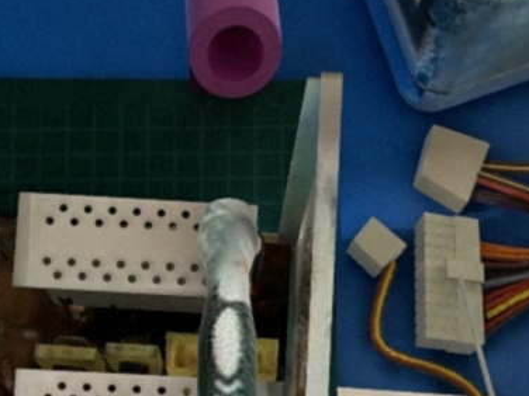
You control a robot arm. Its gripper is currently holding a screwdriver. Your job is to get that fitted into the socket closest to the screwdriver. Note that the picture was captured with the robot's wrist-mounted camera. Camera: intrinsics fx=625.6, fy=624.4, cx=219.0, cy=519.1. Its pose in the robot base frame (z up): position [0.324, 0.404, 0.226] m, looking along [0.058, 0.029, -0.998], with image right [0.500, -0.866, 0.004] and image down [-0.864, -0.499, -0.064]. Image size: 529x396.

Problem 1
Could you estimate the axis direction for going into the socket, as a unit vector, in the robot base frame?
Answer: [0.82, 0.53, -0.22]

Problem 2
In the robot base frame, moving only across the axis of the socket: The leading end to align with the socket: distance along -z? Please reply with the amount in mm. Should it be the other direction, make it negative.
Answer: 0

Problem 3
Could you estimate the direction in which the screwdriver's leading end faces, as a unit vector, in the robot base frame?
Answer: [0.86, 0.48, -0.15]

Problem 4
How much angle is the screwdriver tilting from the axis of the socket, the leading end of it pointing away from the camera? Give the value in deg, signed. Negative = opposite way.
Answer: -3.4

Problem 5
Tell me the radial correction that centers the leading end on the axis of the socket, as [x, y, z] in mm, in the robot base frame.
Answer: [2.9, -4.5, -0.2]

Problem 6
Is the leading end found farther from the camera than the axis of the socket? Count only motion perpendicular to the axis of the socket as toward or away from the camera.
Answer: No

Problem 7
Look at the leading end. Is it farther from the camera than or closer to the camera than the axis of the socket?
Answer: Closer

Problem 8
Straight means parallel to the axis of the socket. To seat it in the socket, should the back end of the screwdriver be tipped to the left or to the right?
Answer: right

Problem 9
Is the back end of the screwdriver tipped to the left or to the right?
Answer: left
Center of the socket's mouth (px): [235, 55]
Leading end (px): [228, 216]
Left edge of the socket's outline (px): [206, 58]
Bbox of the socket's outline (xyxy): [206, 25, 264, 82]
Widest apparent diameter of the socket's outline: 59 px
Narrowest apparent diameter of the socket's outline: 55 px
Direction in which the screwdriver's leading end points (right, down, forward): [0.01, -0.98, 0.22]
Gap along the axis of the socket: 57 mm
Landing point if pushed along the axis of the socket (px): [217, 55]
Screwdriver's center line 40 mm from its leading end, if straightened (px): [237, 349]
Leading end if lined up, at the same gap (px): [248, 216]
